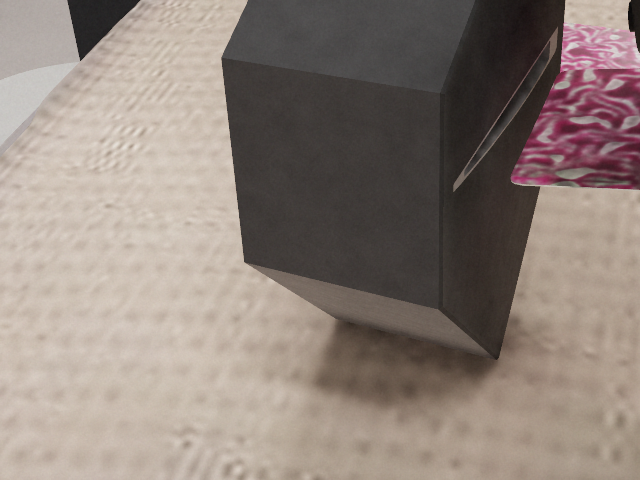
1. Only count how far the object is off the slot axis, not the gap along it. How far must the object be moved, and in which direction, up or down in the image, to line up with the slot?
1.8 mm up
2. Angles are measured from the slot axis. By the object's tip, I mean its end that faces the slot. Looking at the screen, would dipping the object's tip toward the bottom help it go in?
No
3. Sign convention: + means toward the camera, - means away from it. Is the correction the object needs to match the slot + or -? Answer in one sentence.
The correction is +.
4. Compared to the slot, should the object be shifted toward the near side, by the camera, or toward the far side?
Toward the near side, 1.4 mm.
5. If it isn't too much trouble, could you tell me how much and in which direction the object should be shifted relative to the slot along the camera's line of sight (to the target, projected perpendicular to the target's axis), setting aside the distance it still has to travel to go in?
1.4 mm toward the camera
